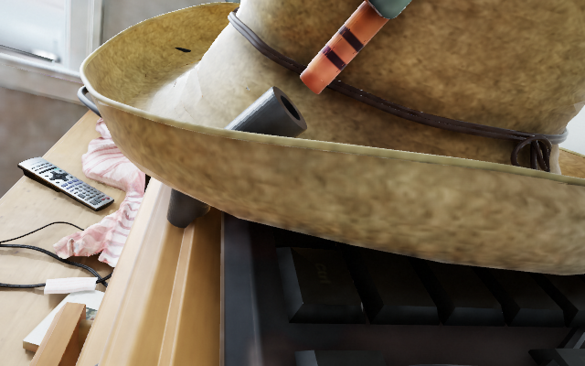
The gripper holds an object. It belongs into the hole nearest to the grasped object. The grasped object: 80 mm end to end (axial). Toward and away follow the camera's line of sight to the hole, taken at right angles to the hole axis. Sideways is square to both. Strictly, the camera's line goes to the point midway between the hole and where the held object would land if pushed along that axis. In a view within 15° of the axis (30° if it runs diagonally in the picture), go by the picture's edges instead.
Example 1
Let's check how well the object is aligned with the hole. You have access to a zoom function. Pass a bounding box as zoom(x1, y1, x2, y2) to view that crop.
zoom(260, 0, 450, 190)
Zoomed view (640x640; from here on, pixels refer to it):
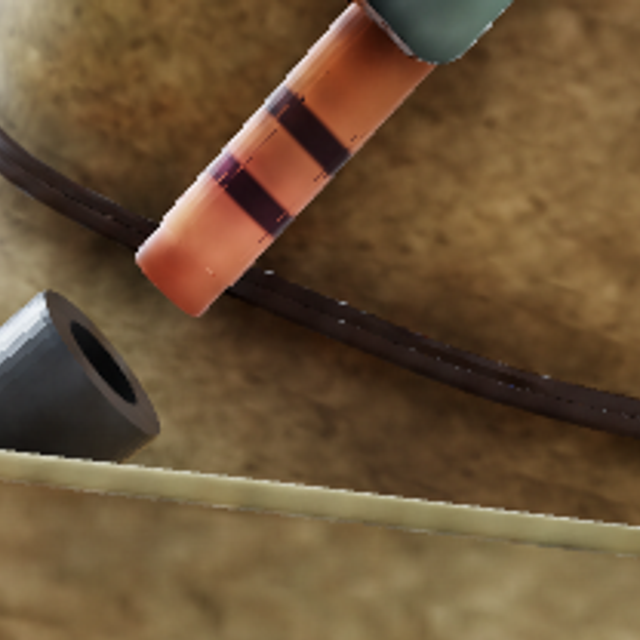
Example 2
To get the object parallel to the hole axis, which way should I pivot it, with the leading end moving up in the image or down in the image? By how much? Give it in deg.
Up, 8°
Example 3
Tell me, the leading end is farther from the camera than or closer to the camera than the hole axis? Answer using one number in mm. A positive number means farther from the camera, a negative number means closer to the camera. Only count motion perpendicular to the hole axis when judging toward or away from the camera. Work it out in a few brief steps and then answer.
Leading end at (164, 288), hole at (103, 362)
Gap along the axis ≈ 8.2 mm
Pushed straight in, it lands at (92, 348)
Its miss has a component of 0.2 px closer to the camera
Scale that way ≈ 2.4 px/mm
Offset = 0.2 / 2.4 = 0.1 mm
=> -0.1
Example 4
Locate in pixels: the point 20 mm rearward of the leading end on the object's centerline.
(333, 101)
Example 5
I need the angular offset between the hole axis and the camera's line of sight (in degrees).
78°
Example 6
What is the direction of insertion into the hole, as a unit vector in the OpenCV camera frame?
[-0.76, 0.56, 0.33]
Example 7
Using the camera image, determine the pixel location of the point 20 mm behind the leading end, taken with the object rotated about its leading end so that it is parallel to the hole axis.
(357, 129)
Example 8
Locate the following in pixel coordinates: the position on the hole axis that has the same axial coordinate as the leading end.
(176, 303)
